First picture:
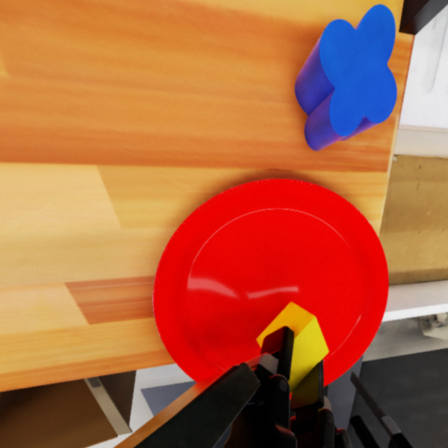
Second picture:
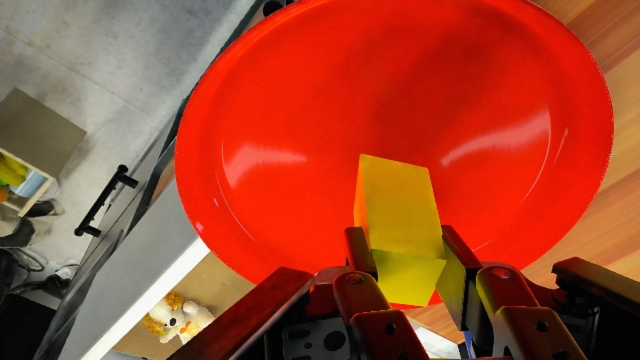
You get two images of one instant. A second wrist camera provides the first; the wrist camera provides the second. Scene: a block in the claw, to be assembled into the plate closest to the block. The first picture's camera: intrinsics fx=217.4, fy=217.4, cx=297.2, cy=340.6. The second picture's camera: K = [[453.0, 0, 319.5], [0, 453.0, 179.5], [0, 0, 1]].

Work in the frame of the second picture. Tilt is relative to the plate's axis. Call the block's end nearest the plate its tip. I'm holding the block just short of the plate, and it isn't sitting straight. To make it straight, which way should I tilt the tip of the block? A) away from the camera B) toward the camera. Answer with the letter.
A

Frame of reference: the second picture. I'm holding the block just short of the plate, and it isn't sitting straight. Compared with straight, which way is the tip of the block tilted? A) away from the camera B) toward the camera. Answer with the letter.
B

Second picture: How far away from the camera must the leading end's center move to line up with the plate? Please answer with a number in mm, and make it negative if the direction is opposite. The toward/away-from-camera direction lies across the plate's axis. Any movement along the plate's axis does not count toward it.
9.9

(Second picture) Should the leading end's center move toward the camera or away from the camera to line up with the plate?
Away

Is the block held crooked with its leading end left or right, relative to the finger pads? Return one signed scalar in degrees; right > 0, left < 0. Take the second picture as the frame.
-0.1

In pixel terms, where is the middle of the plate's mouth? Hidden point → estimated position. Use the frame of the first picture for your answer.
(286,320)

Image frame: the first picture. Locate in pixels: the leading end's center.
(281,335)

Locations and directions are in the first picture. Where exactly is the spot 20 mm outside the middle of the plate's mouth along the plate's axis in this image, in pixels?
(293,333)

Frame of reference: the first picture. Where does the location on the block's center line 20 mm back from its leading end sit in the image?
(290,345)

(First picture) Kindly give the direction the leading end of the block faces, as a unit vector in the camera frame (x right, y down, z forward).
[-0.39, -0.38, 0.84]

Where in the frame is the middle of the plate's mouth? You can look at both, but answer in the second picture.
(387,195)

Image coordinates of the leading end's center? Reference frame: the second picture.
(388,191)

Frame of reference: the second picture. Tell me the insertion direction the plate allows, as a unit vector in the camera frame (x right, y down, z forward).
[0.00, -0.66, 0.75]

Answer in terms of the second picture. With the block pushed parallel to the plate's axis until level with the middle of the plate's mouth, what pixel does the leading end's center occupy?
(386,178)

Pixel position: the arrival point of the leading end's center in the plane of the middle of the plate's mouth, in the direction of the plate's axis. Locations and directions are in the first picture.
(279,330)

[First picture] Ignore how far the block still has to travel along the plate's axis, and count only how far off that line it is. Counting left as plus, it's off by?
8.7 mm

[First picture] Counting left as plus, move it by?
-8.7 mm
